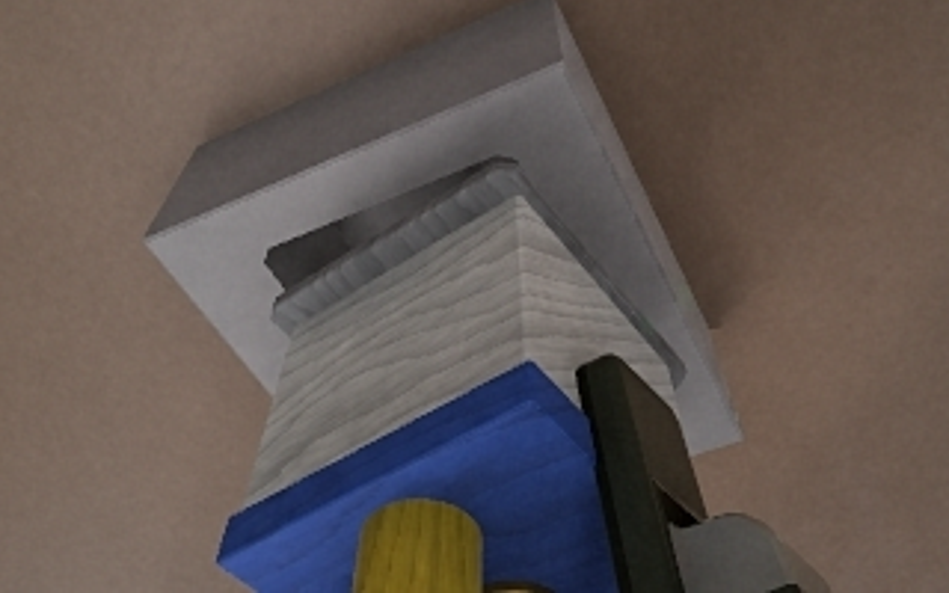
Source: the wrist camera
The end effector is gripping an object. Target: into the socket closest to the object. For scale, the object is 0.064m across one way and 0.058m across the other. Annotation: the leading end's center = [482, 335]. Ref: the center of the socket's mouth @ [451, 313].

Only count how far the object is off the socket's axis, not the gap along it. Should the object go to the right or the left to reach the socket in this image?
The left
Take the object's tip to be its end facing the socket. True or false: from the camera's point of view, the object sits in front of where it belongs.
True
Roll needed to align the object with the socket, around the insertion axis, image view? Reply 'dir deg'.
cw 10.6
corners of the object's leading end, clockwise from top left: [265, 301], [507, 151], [689, 368], [462, 479]
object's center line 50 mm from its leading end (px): [480, 575]
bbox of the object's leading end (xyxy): [265, 151, 689, 479]
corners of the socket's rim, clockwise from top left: [256, 253], [511, 149], [630, 369], [402, 445]
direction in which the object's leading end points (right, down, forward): [0.01, -0.48, 0.87]
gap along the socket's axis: 16.2 mm
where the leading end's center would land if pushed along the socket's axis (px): [482, 282]
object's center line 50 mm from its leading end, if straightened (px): [480, 574]
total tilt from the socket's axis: 0.3 degrees
